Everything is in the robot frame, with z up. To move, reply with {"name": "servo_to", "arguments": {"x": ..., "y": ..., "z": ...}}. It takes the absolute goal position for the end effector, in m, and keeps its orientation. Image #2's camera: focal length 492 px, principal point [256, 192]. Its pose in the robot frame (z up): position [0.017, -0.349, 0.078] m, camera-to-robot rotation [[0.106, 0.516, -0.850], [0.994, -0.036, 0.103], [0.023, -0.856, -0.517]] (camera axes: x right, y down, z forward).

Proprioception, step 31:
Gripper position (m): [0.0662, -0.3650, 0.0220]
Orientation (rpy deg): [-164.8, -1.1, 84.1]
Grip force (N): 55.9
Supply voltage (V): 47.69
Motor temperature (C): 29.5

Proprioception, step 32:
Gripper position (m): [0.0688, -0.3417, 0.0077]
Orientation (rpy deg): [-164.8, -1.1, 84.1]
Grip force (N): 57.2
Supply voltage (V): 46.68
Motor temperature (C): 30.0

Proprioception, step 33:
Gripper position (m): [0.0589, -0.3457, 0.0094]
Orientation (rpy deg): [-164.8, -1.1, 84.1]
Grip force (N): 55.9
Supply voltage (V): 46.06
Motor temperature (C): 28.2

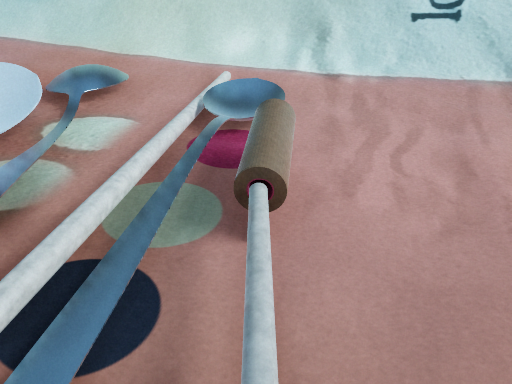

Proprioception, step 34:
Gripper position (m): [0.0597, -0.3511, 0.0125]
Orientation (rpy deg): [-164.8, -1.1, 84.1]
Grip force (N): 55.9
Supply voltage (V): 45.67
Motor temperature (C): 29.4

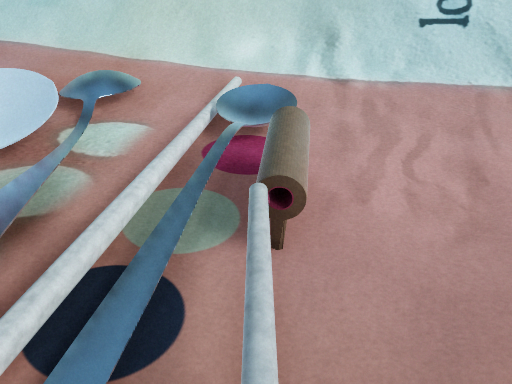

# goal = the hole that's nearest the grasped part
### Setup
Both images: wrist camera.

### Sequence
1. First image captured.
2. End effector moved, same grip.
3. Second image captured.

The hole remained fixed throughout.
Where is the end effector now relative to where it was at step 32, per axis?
[-0.0091, -0.0094, 0.0048]
